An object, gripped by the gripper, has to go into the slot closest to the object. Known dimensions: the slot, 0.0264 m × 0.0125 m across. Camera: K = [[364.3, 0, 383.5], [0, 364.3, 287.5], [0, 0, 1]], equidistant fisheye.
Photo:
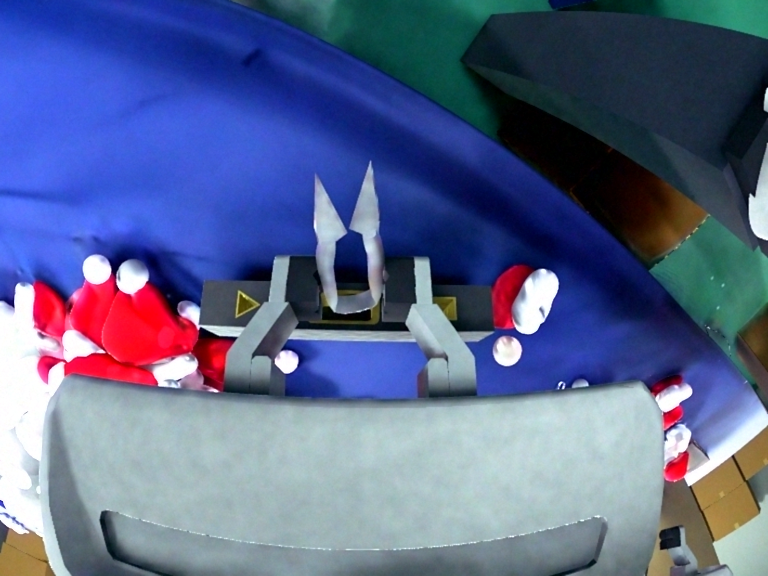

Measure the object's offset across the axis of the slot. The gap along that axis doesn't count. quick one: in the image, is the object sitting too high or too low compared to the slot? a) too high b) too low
a
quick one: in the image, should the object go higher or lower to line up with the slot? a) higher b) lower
b
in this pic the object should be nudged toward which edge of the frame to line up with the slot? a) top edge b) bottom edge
b
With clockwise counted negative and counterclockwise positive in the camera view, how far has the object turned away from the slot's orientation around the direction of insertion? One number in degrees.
+11.4°
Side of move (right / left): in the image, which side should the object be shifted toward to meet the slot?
Left
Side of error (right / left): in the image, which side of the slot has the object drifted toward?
Right
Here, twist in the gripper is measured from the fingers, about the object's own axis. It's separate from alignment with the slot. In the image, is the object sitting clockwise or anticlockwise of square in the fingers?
anticlockwise
